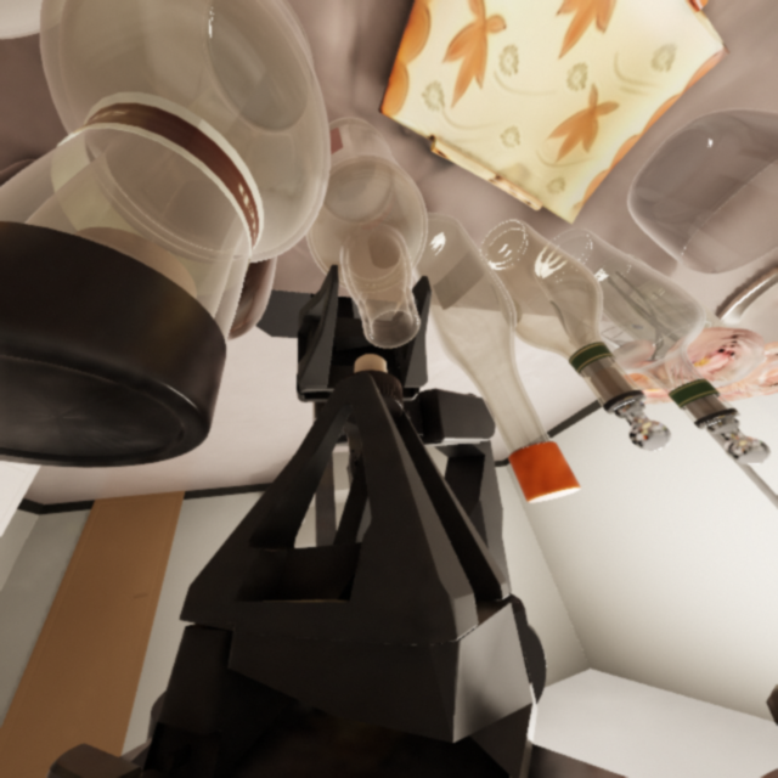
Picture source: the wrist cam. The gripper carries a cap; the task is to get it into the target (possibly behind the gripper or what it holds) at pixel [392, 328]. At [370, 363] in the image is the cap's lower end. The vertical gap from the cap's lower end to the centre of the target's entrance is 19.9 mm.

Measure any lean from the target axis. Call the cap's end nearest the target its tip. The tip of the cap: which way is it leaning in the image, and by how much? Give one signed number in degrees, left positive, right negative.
-7°
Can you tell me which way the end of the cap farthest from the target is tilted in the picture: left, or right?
Left
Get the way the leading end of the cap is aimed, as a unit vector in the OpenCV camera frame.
[-0.04, -0.82, 0.58]
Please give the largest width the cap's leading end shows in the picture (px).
32
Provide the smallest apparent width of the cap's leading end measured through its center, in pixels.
21
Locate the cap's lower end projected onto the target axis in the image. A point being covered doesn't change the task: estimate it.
[399, 357]
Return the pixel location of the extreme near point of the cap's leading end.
[367, 353]
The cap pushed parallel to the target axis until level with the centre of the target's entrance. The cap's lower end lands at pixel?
[365, 334]
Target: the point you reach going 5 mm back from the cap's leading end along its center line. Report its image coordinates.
[370, 371]
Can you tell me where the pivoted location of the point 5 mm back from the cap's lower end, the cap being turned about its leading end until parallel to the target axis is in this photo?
[372, 371]
